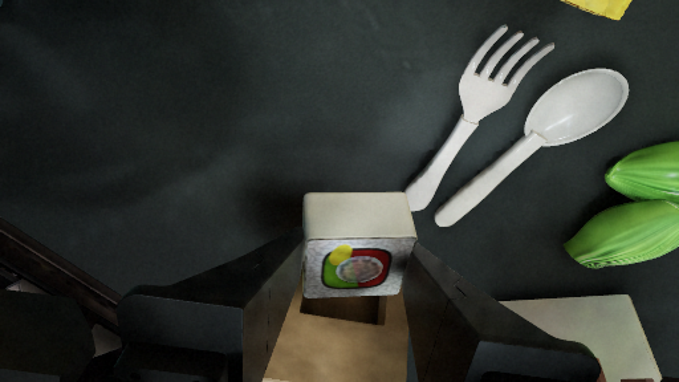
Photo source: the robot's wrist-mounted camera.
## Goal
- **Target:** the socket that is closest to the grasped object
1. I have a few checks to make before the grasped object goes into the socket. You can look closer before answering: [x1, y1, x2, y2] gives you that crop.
[210, 160, 430, 380]
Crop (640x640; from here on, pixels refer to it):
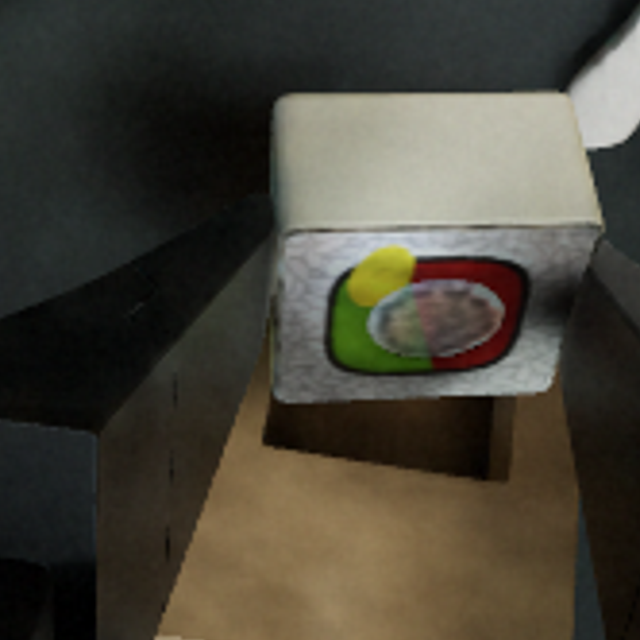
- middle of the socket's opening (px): (394, 392)
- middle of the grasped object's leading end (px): (404, 330)
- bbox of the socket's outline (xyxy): [260, 304, 519, 485]
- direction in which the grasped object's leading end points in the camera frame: [-0.07, 0.69, 0.72]
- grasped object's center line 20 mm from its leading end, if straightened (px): (424, 273)
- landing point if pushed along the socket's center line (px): (378, 403)

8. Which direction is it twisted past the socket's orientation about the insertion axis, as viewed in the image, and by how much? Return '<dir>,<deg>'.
counterclockwise,11

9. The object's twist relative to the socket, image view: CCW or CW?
CCW

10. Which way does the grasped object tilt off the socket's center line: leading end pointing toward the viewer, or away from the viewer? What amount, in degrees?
12° toward

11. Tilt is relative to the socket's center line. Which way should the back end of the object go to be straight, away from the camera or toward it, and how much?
Toward the camera, 12 degrees.

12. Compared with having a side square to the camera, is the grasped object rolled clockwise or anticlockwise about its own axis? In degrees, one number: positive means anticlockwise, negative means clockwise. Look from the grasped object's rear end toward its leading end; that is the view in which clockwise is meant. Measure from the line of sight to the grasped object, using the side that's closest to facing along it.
13

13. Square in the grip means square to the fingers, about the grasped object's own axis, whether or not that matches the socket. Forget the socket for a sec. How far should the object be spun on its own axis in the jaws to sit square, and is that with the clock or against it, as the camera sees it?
10 degrees with the clock

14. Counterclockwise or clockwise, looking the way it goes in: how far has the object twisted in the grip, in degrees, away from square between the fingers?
counterclockwise, 10 degrees

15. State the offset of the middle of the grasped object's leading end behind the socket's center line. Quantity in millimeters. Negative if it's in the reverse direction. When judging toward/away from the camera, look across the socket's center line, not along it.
-2.6

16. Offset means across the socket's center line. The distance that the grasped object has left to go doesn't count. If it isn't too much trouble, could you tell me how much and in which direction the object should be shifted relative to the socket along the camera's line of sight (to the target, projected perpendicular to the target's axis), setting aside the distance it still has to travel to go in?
2.6 mm away from the camera

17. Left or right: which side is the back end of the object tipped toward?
Left

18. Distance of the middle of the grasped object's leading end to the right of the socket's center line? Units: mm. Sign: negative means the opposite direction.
-1.7

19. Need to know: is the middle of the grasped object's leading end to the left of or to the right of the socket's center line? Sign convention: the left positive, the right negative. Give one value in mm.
1.7
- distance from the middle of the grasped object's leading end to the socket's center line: 3.1 mm
